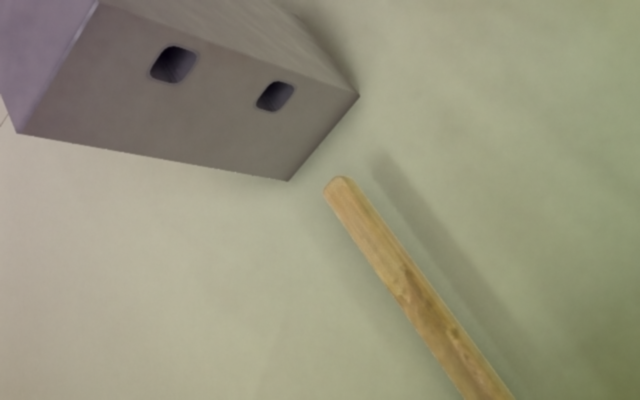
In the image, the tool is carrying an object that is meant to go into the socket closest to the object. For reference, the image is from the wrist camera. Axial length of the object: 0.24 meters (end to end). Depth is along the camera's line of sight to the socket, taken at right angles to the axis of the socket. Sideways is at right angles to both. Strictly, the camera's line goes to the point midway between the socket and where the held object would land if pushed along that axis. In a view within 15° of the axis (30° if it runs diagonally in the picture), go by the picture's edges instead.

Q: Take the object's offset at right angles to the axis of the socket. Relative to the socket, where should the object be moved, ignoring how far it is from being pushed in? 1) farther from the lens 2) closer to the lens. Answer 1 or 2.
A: 2
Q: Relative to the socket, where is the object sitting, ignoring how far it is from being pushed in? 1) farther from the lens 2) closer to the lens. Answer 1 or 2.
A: 1
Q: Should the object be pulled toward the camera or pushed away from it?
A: pulled
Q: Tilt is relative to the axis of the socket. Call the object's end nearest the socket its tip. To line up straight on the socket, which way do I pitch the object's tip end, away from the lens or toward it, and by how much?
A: Away from the lens, 2°
